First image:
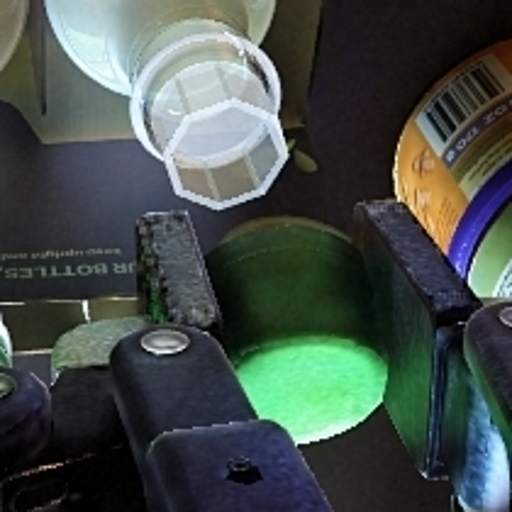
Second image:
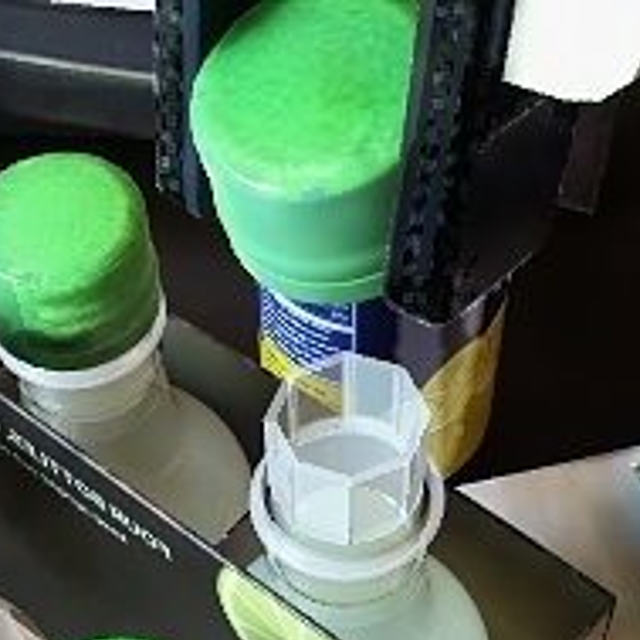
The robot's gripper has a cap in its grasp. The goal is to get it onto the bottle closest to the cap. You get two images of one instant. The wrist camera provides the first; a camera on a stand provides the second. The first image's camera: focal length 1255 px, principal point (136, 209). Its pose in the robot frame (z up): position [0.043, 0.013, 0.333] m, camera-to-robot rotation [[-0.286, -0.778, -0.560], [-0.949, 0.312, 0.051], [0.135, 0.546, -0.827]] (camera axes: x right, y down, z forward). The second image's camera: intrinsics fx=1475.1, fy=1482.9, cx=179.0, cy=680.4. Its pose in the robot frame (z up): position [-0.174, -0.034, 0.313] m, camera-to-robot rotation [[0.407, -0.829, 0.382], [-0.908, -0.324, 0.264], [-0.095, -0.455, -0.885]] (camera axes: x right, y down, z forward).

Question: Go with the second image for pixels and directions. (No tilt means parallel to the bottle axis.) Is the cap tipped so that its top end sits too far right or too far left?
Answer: left
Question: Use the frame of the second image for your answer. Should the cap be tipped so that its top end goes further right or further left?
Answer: right
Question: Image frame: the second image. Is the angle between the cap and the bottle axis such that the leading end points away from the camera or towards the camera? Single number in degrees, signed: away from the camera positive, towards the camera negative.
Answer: 9
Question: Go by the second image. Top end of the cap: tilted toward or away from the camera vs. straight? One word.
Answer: toward
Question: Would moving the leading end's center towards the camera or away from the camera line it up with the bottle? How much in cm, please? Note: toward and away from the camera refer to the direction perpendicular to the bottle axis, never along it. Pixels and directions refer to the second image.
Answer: 0.04 cm towards
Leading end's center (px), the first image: (274, 289)
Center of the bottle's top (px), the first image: (225, 155)
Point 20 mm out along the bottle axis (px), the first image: (252, 224)
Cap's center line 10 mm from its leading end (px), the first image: (286, 347)
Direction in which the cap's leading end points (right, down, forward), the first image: [-0.08, -0.72, 0.69]
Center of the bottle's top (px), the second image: (347, 416)
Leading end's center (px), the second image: (348, 196)
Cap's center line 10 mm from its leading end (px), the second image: (330, 133)
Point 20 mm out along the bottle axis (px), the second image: (348, 307)
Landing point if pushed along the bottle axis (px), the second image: (346, 413)
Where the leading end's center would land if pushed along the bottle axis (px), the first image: (223, 154)
